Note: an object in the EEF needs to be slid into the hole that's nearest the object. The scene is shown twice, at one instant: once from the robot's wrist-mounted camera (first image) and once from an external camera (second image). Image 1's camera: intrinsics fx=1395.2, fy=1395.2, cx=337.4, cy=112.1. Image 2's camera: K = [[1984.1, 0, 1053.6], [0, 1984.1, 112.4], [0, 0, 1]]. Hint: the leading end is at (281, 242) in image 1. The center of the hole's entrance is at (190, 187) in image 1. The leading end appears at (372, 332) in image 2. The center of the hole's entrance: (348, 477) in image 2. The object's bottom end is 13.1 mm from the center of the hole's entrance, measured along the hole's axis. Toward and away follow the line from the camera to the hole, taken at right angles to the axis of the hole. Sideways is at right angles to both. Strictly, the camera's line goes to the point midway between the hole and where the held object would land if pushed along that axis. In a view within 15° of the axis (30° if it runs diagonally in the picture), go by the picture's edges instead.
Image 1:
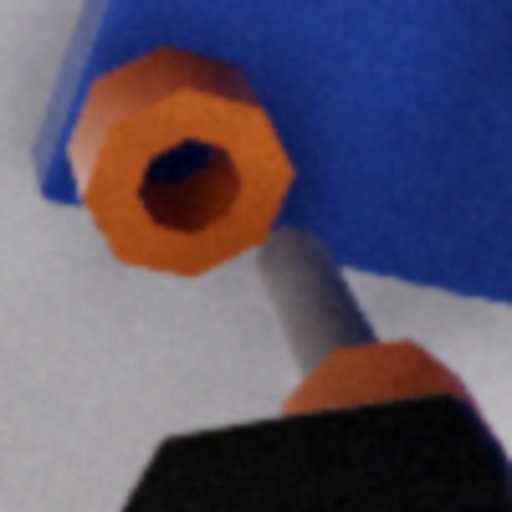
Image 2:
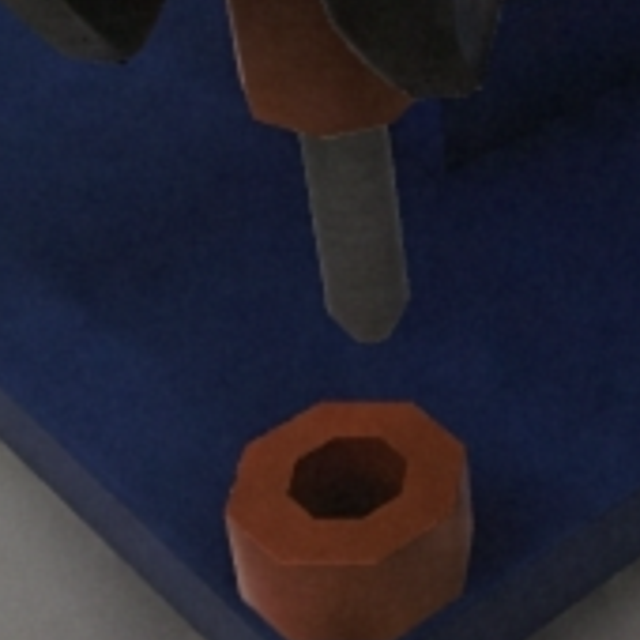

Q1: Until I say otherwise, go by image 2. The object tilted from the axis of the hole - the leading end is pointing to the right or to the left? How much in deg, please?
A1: 0.9 deg right
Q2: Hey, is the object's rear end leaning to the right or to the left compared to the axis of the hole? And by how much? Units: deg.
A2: 0.9 deg left
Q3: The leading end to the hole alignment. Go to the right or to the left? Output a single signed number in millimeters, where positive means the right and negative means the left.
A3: -3.7
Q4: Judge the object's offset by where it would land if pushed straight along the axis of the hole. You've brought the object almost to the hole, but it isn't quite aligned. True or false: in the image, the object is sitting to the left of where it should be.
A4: False
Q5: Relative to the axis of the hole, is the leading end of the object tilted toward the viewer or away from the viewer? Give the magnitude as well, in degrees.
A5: 0.6 deg away
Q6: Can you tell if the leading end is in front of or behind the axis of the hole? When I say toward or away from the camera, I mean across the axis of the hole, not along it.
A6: Behind
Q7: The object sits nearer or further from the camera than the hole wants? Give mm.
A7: Further, 4.8 mm.
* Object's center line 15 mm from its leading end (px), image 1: (323, 327)
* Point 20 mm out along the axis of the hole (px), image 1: (234, 288)
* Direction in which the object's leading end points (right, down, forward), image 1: [-0.27, -0.39, 0.88]
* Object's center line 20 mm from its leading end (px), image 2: (348, 161)
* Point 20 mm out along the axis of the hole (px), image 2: (326, 317)
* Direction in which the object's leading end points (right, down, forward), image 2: [-0.10, 0.79, 0.60]
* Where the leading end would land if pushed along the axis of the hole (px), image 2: (384, 433)
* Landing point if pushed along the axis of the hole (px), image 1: (249, 180)
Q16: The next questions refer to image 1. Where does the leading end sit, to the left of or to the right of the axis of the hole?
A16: Right
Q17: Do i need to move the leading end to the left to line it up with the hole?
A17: Yes
